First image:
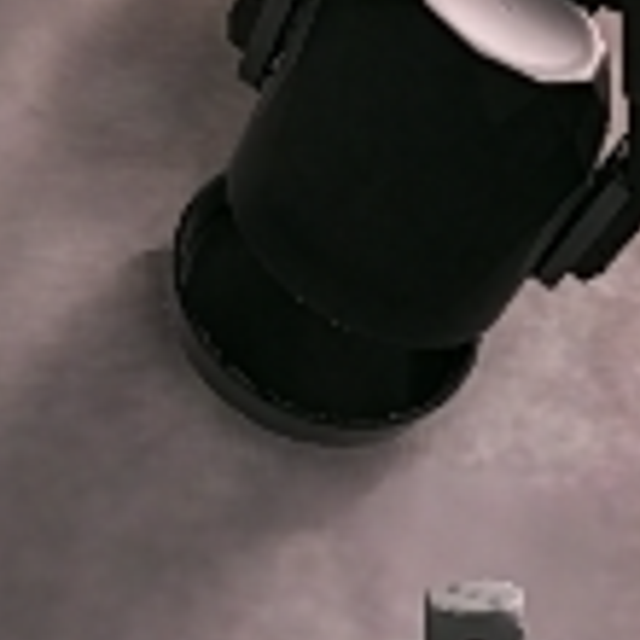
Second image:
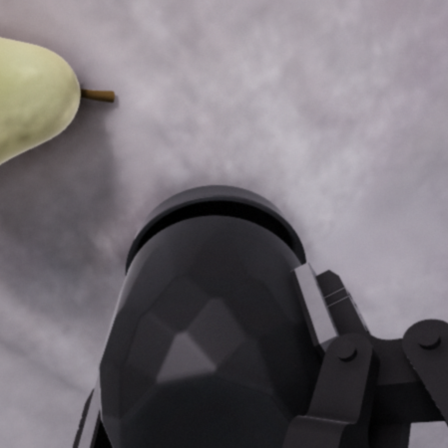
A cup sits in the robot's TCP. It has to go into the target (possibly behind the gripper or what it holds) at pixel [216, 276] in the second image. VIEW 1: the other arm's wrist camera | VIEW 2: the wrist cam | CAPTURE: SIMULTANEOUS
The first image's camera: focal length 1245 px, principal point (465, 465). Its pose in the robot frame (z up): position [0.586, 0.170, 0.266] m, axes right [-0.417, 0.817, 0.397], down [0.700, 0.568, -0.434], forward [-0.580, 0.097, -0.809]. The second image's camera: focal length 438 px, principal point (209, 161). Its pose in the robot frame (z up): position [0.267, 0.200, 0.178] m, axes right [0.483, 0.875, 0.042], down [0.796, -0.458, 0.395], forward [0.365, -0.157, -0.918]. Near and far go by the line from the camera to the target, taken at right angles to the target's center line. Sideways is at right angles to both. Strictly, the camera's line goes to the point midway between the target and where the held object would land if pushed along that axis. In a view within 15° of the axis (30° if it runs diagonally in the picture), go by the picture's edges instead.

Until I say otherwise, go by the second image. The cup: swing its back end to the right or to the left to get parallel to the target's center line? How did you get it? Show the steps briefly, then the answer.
Leading end at (215, 301)
50 mm back along its center line: (212, 398)
If it were straight, that would be at (225, 415)
The difference has a component of 10.9 px to the left
At about 3.35 px/mm, that's 10.9 / 3.35 = 3.3 mm
Its back end leans asin(3.3 / 50) = 4° that way, so its leading end points to the right
Answer: right
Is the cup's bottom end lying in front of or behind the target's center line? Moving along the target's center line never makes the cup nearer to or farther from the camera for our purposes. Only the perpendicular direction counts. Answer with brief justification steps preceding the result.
The second image: leading end at (215, 301), target at (216, 276)
The first image: leading end at (375, 224), target at (334, 284)
Let g be the gap along the axis, d the offset away from the second image's camera, and s the offset to the right in the second image
s ≈ -1.2 mm
In the second image it looks 9.8 mm out along the axis: 0.62 g + 0.79 d = 9.8
In the first image it looks 17.5 mm out along the axis: 0.63 g - 0.66 d - 0.4 s = 17.5
Solving: g = 22.0 mm, d = -4.8 mm
Answer: in front
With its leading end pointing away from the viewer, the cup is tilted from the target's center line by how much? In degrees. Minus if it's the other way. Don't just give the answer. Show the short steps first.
Leading end at (215, 301)
50 mm back along its center line: (212, 398)
If it were straight, that would be at (225, 415)
The difference has a component of 16.5 px toward the viewer
At about 2.32 px/mm, that's 16.5 / 2.32 = 7.1 mm
Its back end leans asin(7.1 / 50) = 8° that way, so its leading end points away from the viewer
Answer: 8
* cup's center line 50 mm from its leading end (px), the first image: (470, 68)
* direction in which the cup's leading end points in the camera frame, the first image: [-0.46, 0.54, 0.71]
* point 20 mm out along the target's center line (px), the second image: (219, 307)
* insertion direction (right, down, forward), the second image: [-0.04, -0.40, 0.92]
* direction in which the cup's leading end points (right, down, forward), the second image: [0.03, -0.27, 0.96]
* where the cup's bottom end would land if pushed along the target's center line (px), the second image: (213, 268)
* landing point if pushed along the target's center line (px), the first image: (346, 274)
